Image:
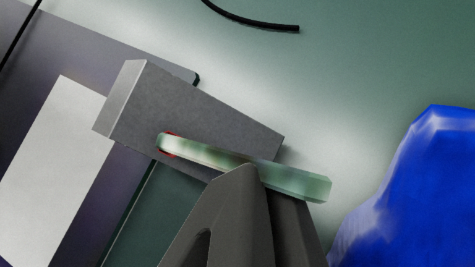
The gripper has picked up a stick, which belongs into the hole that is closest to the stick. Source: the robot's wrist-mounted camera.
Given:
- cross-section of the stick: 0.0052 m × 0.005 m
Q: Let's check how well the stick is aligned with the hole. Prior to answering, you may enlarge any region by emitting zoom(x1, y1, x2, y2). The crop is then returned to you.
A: zoom(100, 70, 220, 190)
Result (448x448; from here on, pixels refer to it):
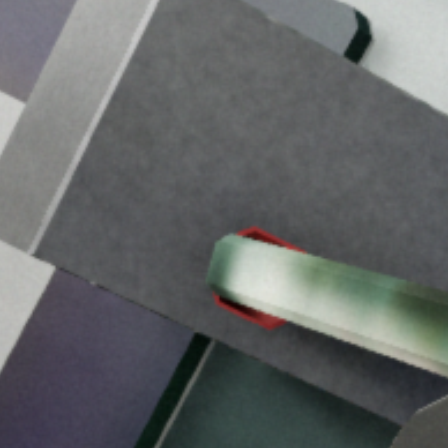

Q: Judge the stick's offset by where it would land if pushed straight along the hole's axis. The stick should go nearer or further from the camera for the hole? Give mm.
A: Further, 5.0 mm.

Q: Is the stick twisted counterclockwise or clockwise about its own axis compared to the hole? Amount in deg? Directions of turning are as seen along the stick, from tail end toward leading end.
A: 10.7 deg counterclockwise

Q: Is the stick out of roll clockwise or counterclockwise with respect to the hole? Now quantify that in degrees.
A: 10.7 deg counterclockwise

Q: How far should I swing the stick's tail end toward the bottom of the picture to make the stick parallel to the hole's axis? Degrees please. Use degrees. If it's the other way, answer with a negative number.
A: 1.2

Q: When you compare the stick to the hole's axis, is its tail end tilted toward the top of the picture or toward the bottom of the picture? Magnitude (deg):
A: 1.2 deg up

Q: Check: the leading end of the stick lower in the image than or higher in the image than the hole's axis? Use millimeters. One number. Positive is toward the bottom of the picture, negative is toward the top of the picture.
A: -0.1

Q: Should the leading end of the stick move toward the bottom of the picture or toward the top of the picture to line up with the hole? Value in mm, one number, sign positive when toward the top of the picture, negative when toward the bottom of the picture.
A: -0.1

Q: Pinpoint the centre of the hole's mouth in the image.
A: (262, 278)

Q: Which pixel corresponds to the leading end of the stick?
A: (240, 268)

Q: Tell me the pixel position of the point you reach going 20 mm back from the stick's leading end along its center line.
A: (336, 298)

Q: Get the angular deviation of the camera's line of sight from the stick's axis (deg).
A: 20.7

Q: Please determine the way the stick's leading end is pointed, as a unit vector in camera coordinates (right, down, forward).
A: [-0.46, -0.09, 0.88]

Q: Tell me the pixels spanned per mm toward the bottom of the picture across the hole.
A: 11.8

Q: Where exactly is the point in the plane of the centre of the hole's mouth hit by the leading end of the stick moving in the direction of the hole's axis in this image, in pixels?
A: (210, 257)
